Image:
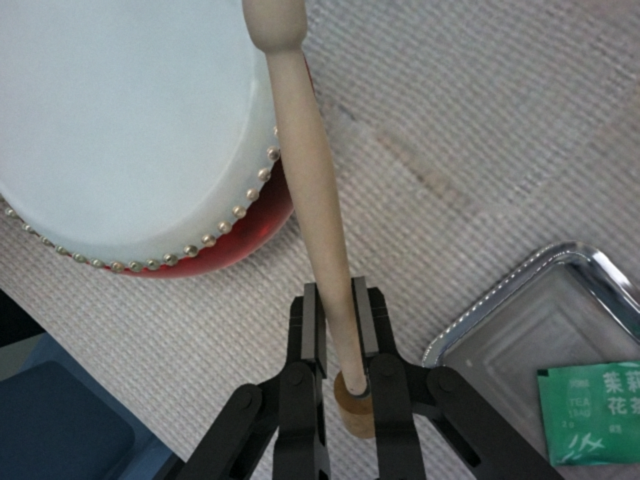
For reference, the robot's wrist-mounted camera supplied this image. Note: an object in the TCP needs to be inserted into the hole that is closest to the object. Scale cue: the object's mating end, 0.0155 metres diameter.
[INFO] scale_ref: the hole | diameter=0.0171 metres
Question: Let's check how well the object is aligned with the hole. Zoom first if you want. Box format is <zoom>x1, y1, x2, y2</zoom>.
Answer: <zoom>320, 320, 420, 420</zoom>
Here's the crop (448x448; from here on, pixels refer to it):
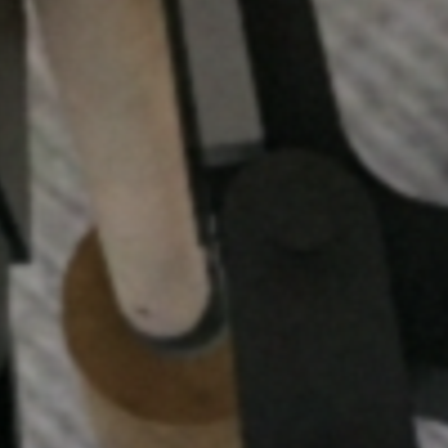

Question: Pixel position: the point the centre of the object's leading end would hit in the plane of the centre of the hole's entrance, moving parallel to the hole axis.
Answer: (165, 301)

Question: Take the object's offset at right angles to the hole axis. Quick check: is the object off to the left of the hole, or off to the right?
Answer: It's off to the left.

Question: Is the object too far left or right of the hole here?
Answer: left

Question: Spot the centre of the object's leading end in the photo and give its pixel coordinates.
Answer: (163, 292)

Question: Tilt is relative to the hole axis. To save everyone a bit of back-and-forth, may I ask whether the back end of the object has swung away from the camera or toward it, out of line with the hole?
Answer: Toward

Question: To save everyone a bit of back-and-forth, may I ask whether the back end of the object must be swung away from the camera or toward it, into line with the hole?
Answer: Away

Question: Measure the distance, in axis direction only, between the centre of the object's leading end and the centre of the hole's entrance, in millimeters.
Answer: 3

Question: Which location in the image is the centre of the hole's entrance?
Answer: (179, 298)
